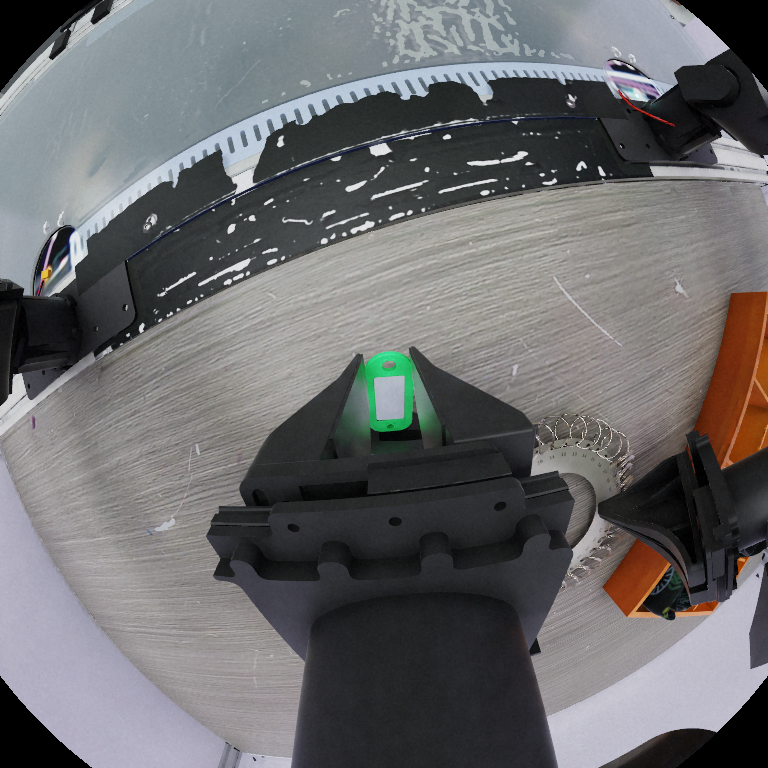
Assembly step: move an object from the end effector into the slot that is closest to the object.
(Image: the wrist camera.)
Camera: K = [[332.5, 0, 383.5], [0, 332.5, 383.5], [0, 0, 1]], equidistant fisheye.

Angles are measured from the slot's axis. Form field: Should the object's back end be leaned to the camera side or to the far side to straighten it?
The back end should be leaned 2° to the camera side.
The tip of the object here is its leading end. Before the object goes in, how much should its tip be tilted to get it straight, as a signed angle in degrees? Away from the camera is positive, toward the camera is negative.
+2°
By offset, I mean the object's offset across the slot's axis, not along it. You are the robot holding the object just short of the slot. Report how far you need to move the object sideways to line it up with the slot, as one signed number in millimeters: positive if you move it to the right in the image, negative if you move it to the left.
+6.8 mm
